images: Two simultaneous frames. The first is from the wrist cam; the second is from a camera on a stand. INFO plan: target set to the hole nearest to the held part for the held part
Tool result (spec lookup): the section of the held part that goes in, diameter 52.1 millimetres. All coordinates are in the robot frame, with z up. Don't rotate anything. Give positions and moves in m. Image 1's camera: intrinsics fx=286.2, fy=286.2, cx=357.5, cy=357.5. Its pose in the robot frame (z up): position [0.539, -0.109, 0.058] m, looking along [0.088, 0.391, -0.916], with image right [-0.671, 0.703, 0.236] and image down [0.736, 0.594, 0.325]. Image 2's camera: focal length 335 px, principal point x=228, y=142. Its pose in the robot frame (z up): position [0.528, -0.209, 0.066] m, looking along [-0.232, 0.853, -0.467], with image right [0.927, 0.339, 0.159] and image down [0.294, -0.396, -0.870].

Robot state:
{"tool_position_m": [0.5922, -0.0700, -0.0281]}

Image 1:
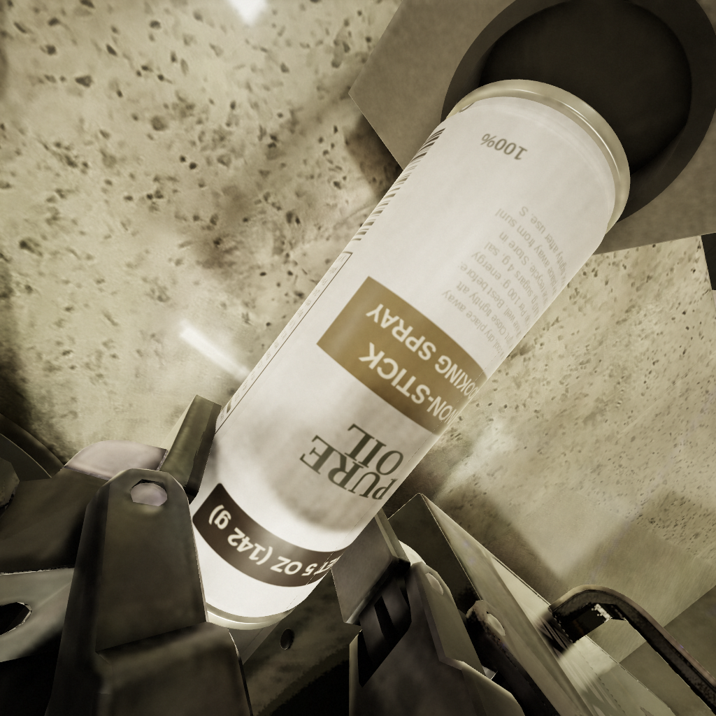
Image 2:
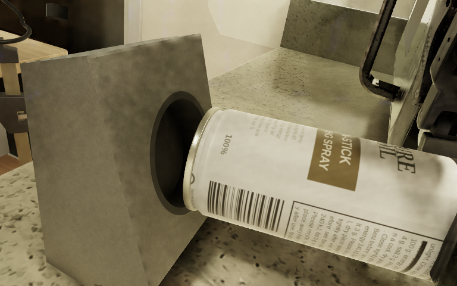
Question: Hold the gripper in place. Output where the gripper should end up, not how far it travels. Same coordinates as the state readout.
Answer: [0.5922, -0.0700, -0.0281]
